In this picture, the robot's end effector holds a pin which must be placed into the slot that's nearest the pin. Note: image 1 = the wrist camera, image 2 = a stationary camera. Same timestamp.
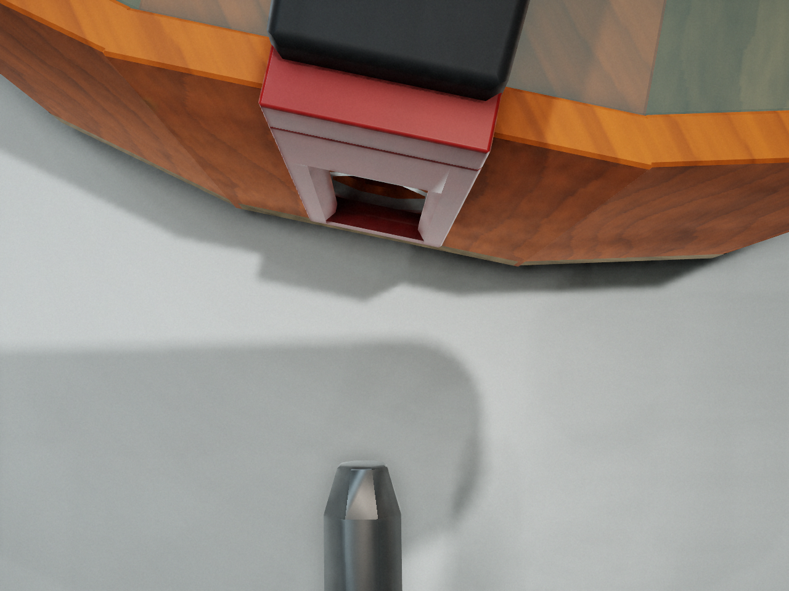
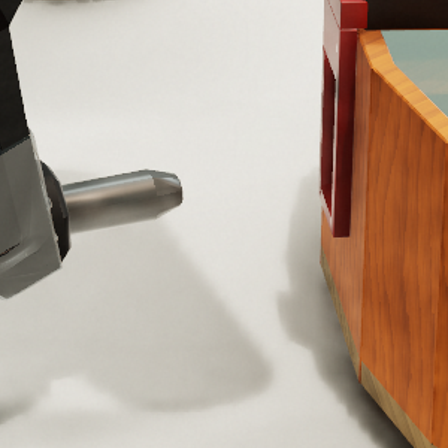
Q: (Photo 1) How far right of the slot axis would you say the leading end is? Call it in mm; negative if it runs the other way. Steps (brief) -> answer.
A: Leading end at [362, 463], slot at [373, 207]
Gap along the axis ≈ 25.7 mm
Pushed straight in, it lands at [409, 226]
Its miss has a component of 38.8 px right
Scale that way ≈ 9.62 px/mm
Offset = 38.8 / 9.62 = 4.0 mm
=> +4.0

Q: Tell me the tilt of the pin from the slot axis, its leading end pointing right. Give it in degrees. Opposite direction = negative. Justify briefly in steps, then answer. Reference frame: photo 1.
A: Leading end at [362, 463]
10 mm back along its center line: [363, 559]
If it were straight, that would be at [343, 558]
The difference has a component of 20.2 px right
At about 9.56 px/mm, that's 20.2 / 9.56 = 2.1 mm
Its rear end leans asin(2.1 / 10) = 12° that way, so its leading end points left
=> -12

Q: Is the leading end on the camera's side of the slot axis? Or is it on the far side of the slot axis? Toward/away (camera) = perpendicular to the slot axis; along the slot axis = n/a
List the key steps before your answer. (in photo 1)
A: Photo 1: leading end at [362, 463], slot at [373, 207]
Photo 2: leading end at [178, 189], slot at [328, 133]
Let g be the gap along the axis, d the offset away from photo 1's camera, and s the offset to the right in photo 1
s ≈ 4.0 mm
In photo 1 it looks 26.5 mm out along the axis: 0.98 g + 0.18 d = 26.5
In photo 2 it looks 7.9 mm across the axis (down is positive): 0.88 d + 0.47 s = 7.9
Solving: g = 25.8 mm, d = 6.8 mm
=> Far side
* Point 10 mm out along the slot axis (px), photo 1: [353, 305]
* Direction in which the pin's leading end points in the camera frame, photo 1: [-0.02, -1.00, 0.06]
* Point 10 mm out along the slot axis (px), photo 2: [269, 136]
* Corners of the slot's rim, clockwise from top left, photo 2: [325, 53], [335, 80], [331, 212], [321, 183]
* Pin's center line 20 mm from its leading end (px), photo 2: [63, 211]
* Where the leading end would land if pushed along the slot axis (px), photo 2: [331, 180]

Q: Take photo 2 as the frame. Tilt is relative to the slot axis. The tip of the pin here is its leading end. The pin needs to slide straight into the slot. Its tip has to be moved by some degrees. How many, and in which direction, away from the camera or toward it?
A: 10 degrees, toward the camera.

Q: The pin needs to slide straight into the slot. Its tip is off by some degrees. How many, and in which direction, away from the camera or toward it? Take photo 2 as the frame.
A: 10 degrees, away from the camera.

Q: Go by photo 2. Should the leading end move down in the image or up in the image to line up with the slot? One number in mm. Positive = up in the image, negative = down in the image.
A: +7.9

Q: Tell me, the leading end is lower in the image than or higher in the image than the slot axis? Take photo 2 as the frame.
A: Lower
